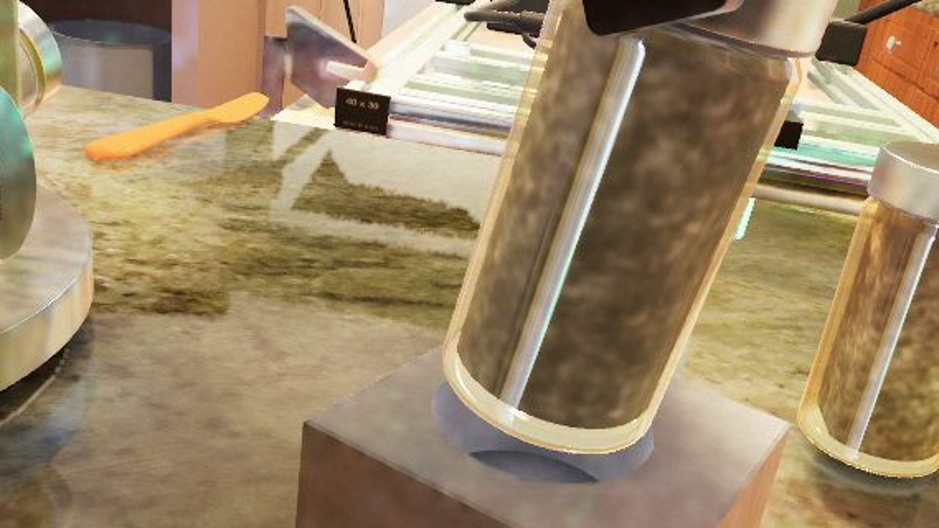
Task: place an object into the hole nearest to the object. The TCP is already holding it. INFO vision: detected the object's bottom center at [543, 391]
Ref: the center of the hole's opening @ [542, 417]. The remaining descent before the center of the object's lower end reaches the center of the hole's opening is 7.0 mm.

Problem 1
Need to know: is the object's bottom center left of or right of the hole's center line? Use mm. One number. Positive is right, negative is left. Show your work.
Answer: Bottom at [543, 391], hole at [542, 417]
Gap along the axis ≈ 7.0 mm
Pushed straight in, it lands at [537, 421]
Its miss has a component of 4.2 px left
Scale that way ≈ 4.87 px/mm
Offset = 4.2 / 4.87 = 0.9 mm
Final answer: -0.9
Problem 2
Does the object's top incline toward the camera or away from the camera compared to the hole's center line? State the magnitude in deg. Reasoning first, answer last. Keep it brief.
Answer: If it were straight, the object would be seen about 62° from end-on
It's seen about 60° from end-on
Its top leans 62 - 60 = 2° toward the camera, so its bottom points away from the camera
Final answer: 2 deg toward
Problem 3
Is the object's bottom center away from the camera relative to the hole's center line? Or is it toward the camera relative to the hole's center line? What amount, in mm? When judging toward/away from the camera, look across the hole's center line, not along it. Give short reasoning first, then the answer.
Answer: Bottom at [543, 391], hole at [542, 417]
Gap along the axis ≈ 7.0 mm
Pushed straight in, it lands at [537, 421]
Its miss has a component of 4.6 px toward the camera
Scale that way ≈ 2.44 px/mm
Offset = 4.6 / 2.44 = 1.9 mm
Final answer: 1.9 mm toward
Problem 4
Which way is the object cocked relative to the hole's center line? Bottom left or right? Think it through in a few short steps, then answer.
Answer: Bottom at [543, 391]
50 mm back along its center line: [627, 165]
If it were straight, that would be at [587, 153]
The difference has a component of 41.1 px right
At about 5.56 px/mm, that's 41.1 / 5.56 = 7.4 mm
Its top leans asin(7.4 / 50) = 9° that way, so its bottom points left
Final answer: left
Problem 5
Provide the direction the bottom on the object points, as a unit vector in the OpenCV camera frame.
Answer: [-0.26, 0.86, 0.44]
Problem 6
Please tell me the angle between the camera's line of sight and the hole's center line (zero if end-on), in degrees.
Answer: 60
